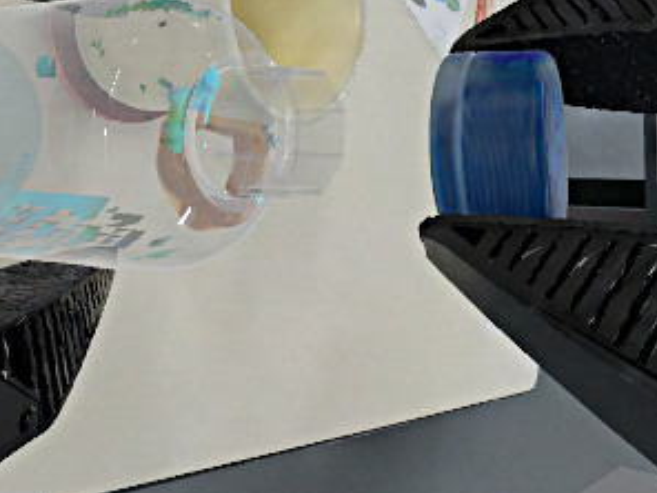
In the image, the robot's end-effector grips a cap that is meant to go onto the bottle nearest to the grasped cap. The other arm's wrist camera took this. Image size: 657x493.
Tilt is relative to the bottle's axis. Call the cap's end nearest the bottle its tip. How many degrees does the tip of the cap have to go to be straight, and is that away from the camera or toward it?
13°, away from the camera
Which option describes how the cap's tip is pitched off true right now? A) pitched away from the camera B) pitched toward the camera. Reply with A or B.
B
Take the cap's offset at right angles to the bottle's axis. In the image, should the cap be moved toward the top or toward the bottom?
Top
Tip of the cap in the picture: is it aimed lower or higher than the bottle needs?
lower
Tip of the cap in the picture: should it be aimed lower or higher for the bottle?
higher
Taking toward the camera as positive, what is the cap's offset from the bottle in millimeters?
-3.2 mm
